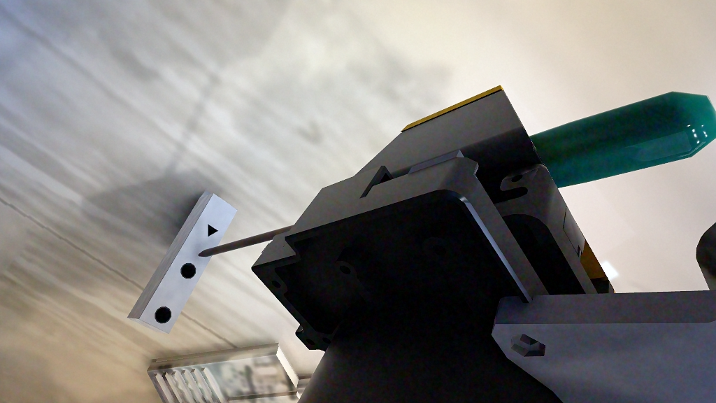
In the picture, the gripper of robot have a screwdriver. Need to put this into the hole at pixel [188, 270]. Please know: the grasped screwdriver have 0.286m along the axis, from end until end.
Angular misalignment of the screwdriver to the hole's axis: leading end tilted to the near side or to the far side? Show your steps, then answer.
If it were straight, the screwdriver would be seen about 23° from end-on
It's seen about 29° from end-on
Its back end leans 29 - 23 = 6° to the far side, so its leading end points to the near side
Final answer: Near side
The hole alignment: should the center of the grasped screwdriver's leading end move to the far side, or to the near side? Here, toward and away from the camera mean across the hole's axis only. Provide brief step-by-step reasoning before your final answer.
Leading end at (198, 255), hole at (188, 270)
Gap along the axis ≈ 1.2 mm
Pushed straight in, it lands at (198, 255)
Its miss has a component of 11.2 px to the far side
Scale that way ≈ 1.47 px/mm
Offset = 11.2 / 1.47 = 7.6 mm
Final answer: Near side
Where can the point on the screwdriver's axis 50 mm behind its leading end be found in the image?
(240, 243)
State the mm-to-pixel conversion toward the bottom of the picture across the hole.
1.5
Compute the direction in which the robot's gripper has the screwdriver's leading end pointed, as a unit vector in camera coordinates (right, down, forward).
[-0.72, 0.21, 0.66]
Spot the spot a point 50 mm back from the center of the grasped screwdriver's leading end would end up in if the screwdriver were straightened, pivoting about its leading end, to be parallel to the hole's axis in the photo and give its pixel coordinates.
(233, 249)
